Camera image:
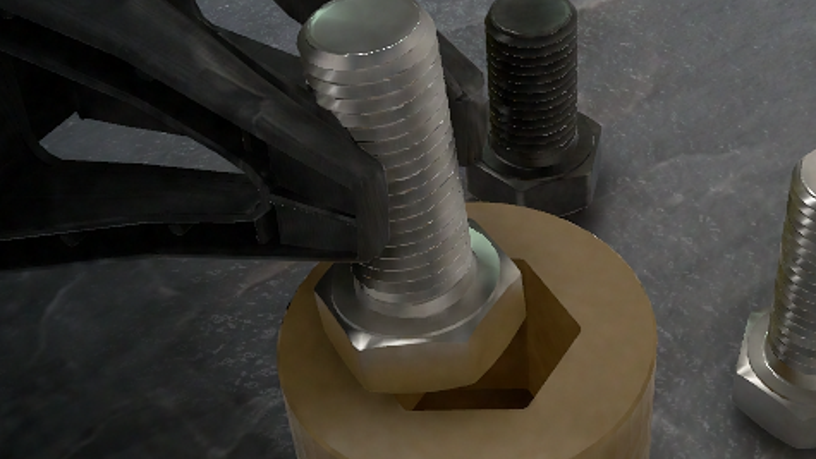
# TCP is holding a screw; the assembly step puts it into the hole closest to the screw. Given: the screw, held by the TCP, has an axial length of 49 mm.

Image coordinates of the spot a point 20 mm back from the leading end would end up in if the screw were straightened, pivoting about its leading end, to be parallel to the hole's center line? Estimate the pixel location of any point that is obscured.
(415, 223)
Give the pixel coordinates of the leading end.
(426, 328)
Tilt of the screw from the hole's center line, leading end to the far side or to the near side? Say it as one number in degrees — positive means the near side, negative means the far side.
4
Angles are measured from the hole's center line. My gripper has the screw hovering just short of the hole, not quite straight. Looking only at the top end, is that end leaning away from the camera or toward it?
Away from the camera.
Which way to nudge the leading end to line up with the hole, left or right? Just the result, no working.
Right
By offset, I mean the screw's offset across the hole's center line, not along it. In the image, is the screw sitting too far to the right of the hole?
No
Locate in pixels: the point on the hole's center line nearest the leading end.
(466, 324)
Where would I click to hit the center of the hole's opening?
(467, 330)
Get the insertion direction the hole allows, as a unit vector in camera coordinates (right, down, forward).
[0.01, 0.71, 0.71]
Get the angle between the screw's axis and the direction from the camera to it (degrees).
46°
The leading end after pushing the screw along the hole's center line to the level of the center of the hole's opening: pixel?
(427, 335)
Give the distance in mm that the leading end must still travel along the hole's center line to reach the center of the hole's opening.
1.3 mm
